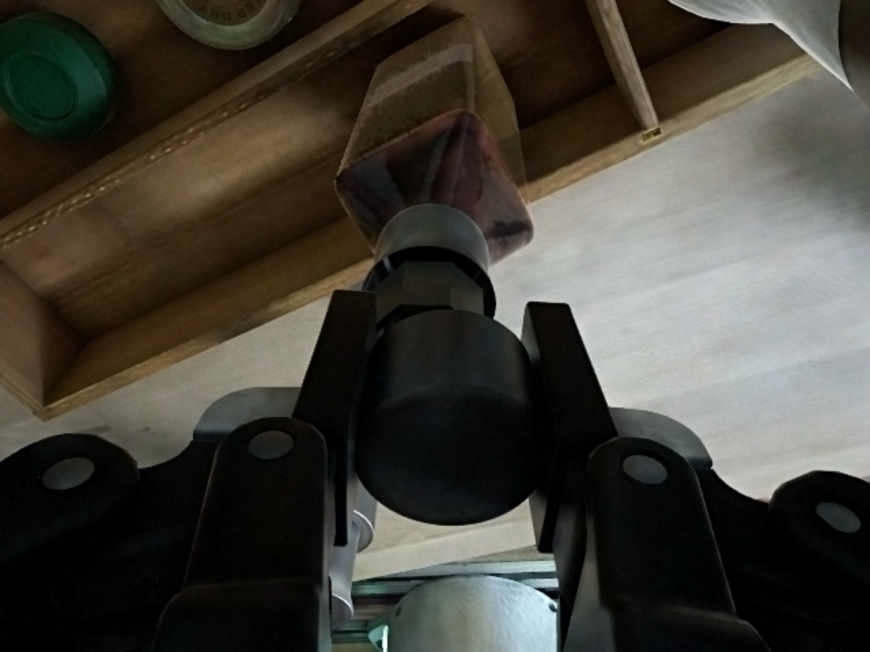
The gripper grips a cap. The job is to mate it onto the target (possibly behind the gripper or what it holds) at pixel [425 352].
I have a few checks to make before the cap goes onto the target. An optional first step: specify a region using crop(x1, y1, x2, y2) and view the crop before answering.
crop(250, 120, 650, 520)
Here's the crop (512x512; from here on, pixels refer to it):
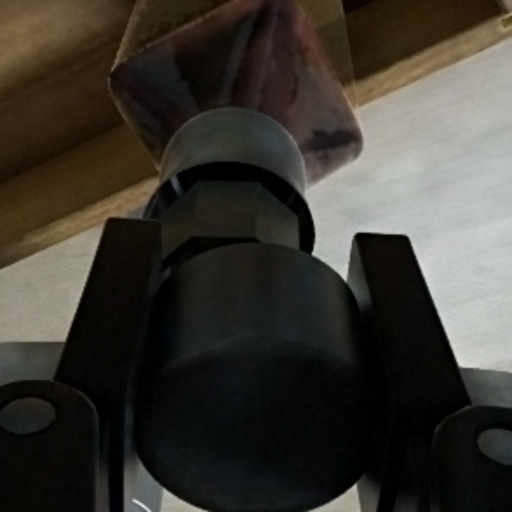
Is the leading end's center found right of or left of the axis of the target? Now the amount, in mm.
Right, 4.2 mm
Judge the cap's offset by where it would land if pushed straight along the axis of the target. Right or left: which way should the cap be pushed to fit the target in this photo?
It should be pushed to the left.
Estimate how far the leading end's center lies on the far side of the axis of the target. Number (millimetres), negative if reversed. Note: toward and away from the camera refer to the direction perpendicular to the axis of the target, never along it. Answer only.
-5.2
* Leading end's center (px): (255, 332)
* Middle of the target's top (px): (224, 297)
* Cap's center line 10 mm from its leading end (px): (255, 387)
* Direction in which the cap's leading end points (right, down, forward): [0.02, -0.57, 0.82]
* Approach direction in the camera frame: [0.04, -0.60, 0.80]
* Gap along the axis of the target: 12.8 mm
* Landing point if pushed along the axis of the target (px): (257, 269)
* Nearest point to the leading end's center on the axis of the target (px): (219, 360)
